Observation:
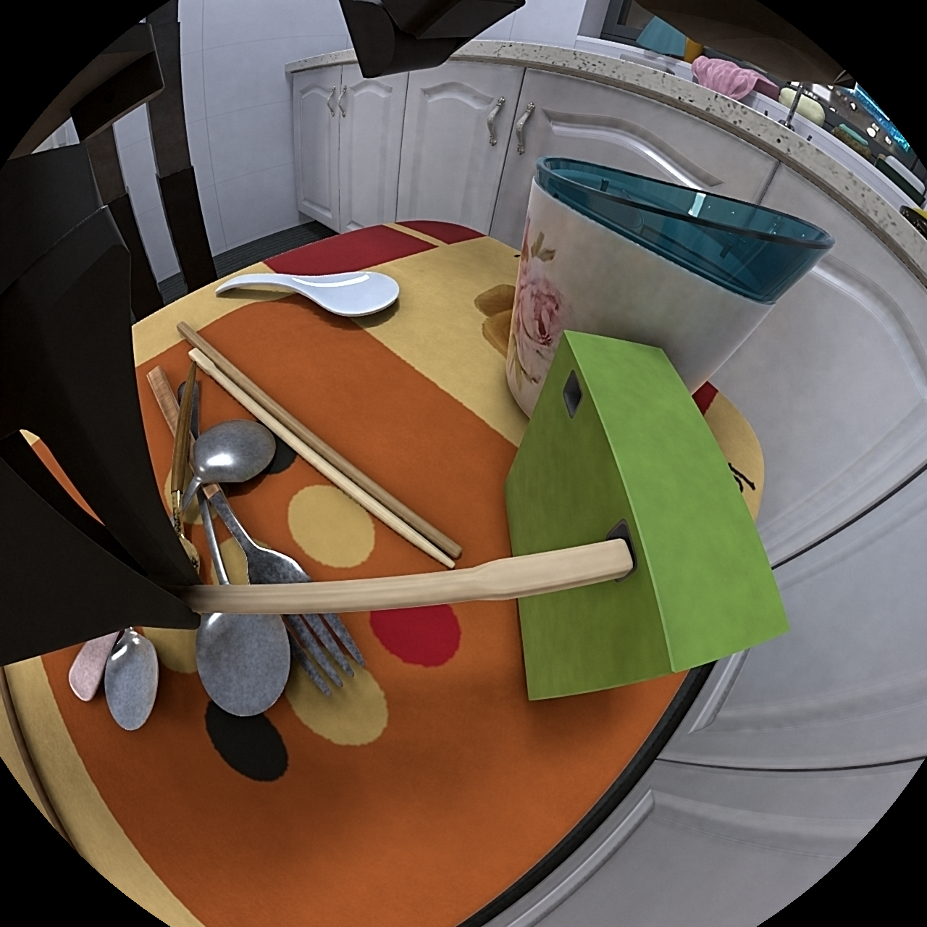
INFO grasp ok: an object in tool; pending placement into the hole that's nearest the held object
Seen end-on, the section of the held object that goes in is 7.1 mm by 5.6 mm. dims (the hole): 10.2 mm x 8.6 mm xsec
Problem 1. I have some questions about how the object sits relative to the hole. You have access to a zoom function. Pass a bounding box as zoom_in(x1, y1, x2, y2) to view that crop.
zoom_in(490, 480, 660, 650)
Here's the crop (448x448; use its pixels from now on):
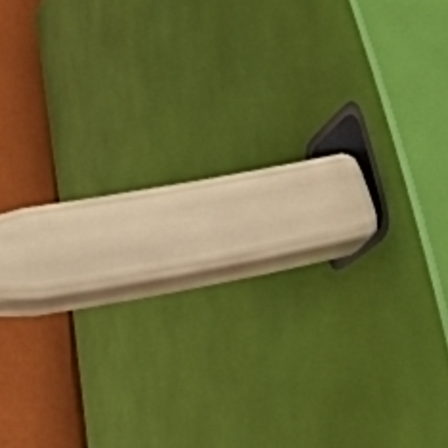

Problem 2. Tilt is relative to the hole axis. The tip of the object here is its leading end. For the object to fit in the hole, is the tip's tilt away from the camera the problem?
No

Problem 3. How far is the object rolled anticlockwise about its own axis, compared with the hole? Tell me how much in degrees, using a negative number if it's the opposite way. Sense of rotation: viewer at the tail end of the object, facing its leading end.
1

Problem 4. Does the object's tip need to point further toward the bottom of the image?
Yes

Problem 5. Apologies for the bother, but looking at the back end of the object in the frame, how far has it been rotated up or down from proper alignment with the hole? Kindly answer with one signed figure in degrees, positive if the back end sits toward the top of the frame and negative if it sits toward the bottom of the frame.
-7°

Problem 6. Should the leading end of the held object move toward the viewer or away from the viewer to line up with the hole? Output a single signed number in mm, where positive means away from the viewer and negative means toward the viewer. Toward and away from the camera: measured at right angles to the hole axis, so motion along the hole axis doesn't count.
3

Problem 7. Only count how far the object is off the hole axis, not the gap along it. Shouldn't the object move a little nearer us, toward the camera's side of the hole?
No
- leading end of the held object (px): (359, 201)
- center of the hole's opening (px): (344, 187)
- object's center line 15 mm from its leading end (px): (177, 238)
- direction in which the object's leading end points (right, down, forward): [0.99, -0.11, 0.06]

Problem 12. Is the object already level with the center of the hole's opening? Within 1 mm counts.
yes
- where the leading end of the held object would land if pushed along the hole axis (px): (367, 201)
